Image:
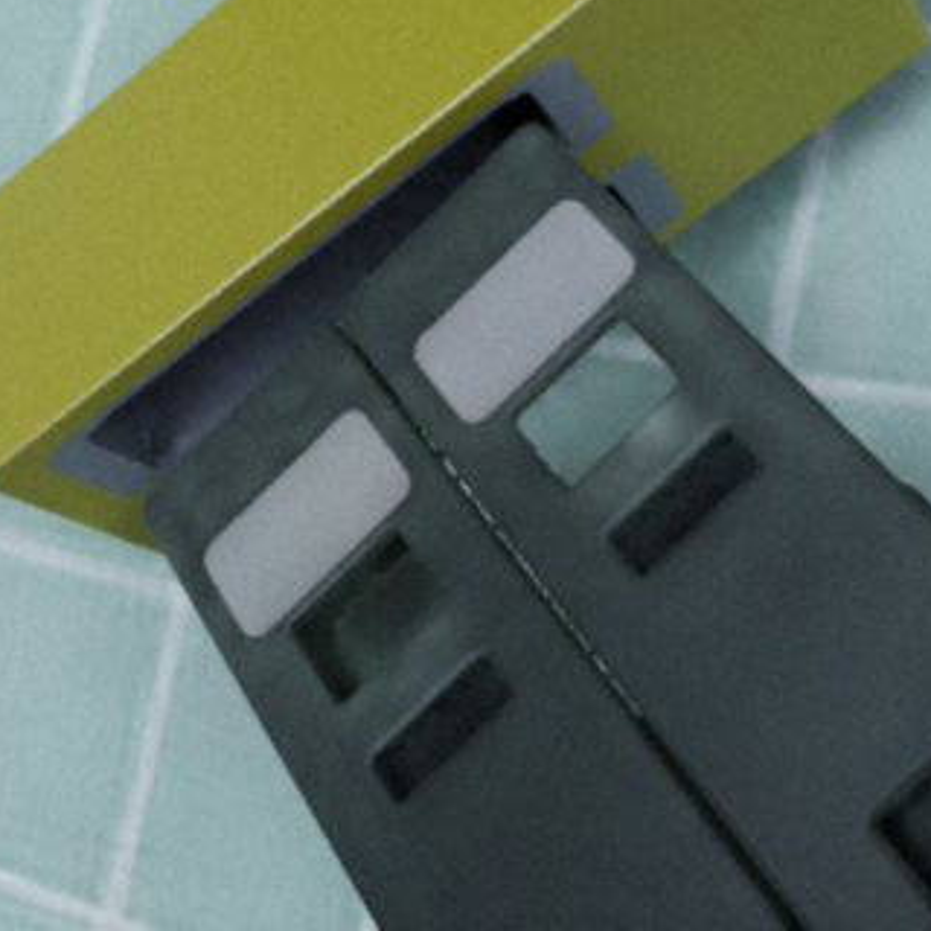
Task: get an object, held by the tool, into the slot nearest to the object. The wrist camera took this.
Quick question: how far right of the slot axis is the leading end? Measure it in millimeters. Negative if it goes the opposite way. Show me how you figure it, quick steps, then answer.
Leading end at (351, 327), slot at (329, 291)
Gap along the axis ≈ 5.6 mm
Pushed straight in, it lands at (332, 290)
Its miss has a component of 3.6 px right
Scale that way ≈ 9.05 px/mm
Offset = 3.6 / 9.05 = 0.4 mm
So: +0.4
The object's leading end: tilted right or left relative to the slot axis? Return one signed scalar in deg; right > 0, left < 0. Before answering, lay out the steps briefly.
Leading end at (351, 327)
50 mm back along its center line: (629, 689)
If it were straight, that would be at (565, 735)
The difference has a component of 77.9 px right
At about 11.27 px/mm, that's 77.9 / 11.27 = 6.9 mm
Its rear end leans asin(6.9 / 50) = 8° that way, so its leading end points left
So: -8
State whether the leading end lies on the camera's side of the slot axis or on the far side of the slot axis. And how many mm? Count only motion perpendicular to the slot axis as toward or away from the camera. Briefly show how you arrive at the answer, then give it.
Leading end at (351, 327), slot at (329, 291)
Gap along the axis ≈ 5.6 mm
Pushed straight in, it lands at (332, 290)
Its miss has a component of 0.7 px away from the camera
Scale that way ≈ 5.4 px/mm
Offset = 0.7 / 5.4 = 0.1 mm
So: Far side, 0.1 mm
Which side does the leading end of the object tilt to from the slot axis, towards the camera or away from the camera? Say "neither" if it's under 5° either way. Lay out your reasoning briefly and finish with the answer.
If it were straight, the object would be seen about 55° from end-on
It's seen about 54° from end-on
Its rear end leans 55 - 54 = 1° towards the camera, so its leading end points away from the camera
So: neither
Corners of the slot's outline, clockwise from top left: (79, 437), (524, 86), (578, 147), (158, 472)
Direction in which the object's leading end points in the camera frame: [-0.53, -0.61, 0.60]
